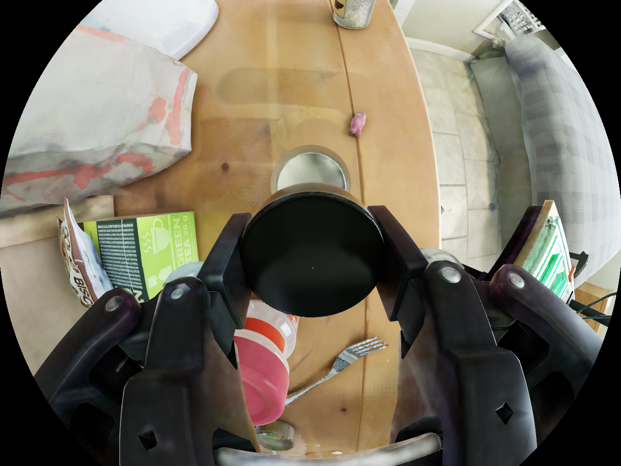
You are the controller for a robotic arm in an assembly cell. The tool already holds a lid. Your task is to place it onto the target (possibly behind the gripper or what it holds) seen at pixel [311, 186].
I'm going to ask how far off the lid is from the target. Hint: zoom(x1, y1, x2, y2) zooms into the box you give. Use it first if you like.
zoom(200, 120, 420, 340)
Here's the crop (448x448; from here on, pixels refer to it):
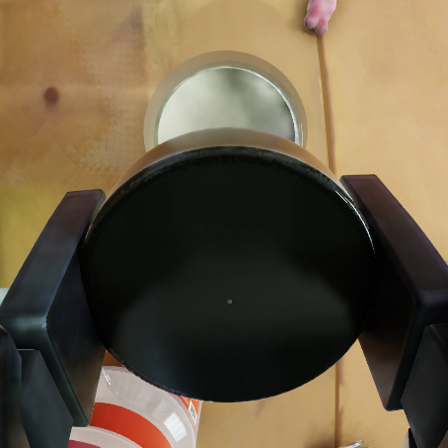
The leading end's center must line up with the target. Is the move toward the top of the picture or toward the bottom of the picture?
up
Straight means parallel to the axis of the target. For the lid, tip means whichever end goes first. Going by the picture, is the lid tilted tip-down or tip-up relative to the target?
tip-up
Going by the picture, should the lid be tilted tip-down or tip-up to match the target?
tip-down
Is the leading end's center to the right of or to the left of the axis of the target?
right
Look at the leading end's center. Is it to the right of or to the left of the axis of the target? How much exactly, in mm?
1.3 mm right
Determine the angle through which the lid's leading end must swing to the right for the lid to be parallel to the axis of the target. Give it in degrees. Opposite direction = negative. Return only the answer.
2
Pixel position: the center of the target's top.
(226, 135)
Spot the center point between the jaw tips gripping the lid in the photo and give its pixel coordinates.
(224, 225)
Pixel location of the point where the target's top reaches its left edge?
(157, 136)
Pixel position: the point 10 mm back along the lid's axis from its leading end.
(229, 291)
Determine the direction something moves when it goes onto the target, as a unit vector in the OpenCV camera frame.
[0.02, -0.12, 0.99]
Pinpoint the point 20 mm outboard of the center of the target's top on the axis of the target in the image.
(224, 126)
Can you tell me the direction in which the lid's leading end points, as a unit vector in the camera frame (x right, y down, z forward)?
[-0.01, -0.43, 0.90]
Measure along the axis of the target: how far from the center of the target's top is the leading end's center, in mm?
Can't tell exactly from nearly end-on: probably 42 to 54 mm. A look from the side would help.
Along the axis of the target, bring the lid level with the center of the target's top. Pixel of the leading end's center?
(231, 228)
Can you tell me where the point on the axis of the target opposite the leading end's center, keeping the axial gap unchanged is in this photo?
(220, 108)
